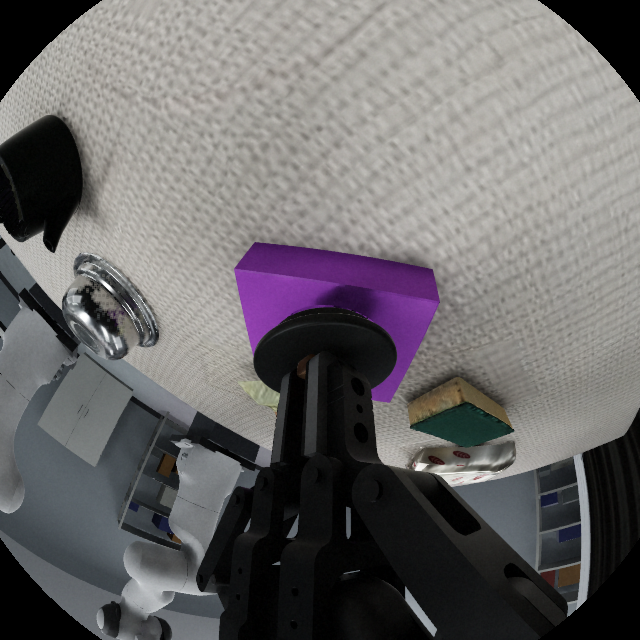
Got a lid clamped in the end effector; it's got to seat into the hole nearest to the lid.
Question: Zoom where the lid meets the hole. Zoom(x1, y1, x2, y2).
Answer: zoom(190, 90, 480, 380)
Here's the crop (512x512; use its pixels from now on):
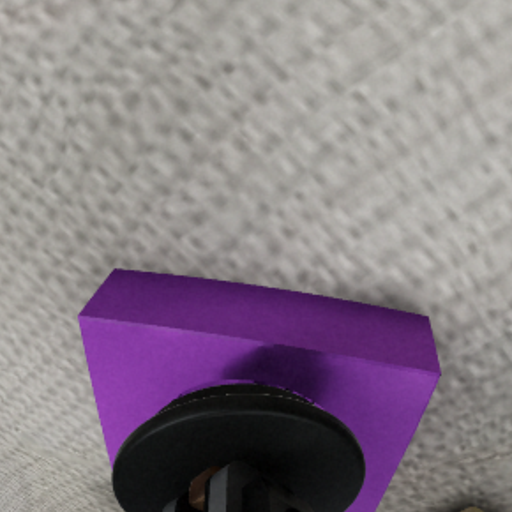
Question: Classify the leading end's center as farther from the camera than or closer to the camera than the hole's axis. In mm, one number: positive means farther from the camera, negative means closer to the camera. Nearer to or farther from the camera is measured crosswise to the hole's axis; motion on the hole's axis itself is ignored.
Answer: -26
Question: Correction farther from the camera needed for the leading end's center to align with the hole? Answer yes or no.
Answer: Yes
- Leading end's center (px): (237, 452)
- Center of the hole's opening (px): (251, 453)
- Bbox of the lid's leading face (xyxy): [140, 382, 333, 503]
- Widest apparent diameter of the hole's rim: 194 px
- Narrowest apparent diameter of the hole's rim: 123 px
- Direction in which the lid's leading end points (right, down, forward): [-0.04, -0.73, 0.68]
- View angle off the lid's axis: 52°
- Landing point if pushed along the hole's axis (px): (252, 392)
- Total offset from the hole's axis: 27 mm
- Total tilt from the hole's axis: 14°
